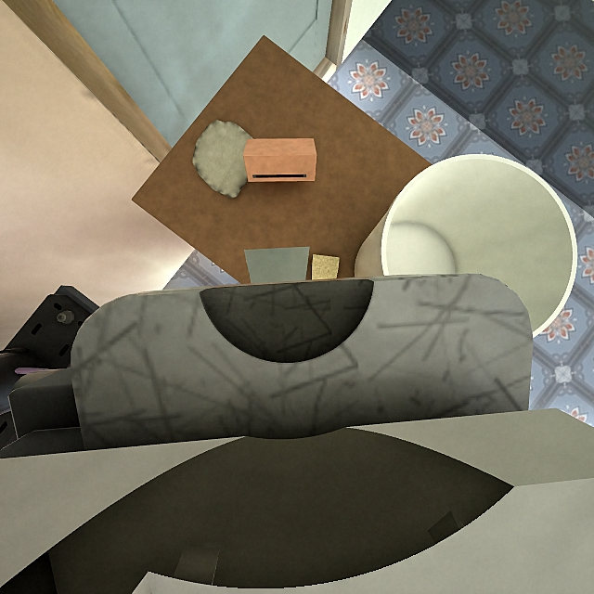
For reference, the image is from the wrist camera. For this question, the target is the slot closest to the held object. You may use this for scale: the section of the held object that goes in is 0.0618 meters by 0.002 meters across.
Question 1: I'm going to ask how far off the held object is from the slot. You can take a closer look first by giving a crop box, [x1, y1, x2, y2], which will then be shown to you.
[200, 160, 360, 320]
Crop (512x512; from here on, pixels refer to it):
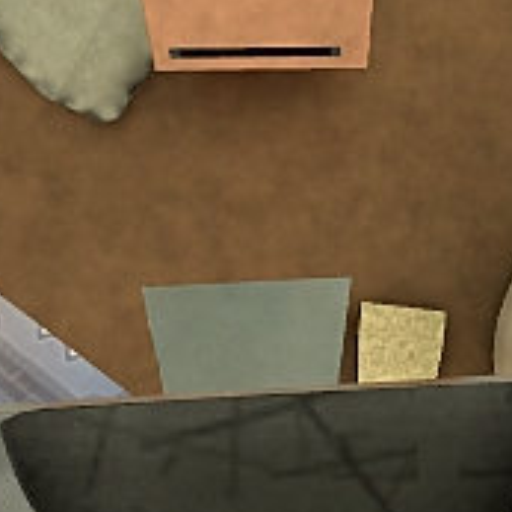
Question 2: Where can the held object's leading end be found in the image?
[247, 283]
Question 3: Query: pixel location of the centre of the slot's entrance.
[255, 52]
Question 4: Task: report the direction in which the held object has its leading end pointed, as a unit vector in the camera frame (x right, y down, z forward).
[-0.09, -0.87, 0.49]
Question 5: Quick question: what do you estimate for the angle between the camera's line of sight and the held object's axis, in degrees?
46.2
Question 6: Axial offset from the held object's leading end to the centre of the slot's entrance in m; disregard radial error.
Unclear from this far: roughly 0.1250 to 0.1570 m. A closer look would help.
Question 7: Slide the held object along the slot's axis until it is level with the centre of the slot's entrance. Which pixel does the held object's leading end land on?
[254, 54]
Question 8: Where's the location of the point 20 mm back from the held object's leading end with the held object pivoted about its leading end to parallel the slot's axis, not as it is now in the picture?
[245, 333]
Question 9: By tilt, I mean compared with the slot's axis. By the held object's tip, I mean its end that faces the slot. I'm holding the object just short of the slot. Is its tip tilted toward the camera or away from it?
Toward the camera.
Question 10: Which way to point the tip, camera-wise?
Away from the camera.
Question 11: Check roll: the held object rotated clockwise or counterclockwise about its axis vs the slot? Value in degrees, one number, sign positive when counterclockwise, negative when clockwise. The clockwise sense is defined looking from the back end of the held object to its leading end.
-0.4
